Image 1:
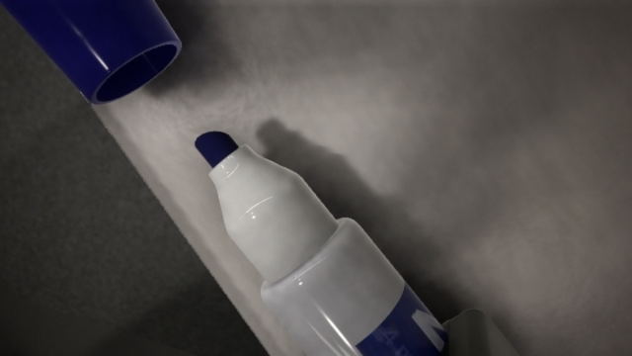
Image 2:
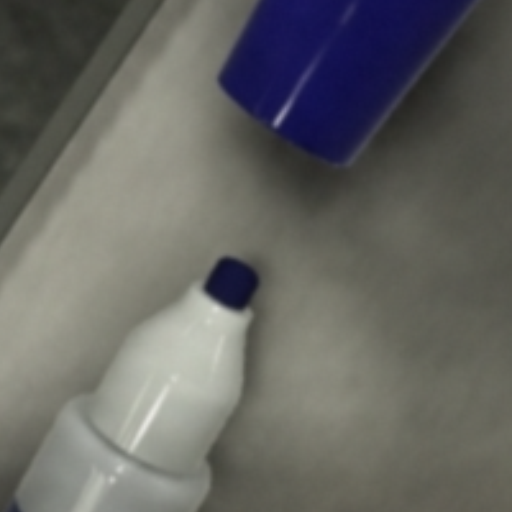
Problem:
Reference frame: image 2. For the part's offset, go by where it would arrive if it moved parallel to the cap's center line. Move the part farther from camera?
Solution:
Yes
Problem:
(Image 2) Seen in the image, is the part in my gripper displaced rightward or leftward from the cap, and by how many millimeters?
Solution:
Rightward, 4.4 mm
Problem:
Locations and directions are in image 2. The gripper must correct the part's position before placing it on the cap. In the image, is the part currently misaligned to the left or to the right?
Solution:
To the right
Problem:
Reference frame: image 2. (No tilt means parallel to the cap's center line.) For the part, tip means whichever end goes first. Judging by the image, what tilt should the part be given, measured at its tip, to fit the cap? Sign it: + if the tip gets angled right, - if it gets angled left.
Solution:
3°
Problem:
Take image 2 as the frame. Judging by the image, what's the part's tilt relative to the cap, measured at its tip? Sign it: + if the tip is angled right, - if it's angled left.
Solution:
-3°
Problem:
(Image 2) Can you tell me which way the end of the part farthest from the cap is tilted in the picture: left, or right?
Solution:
Right
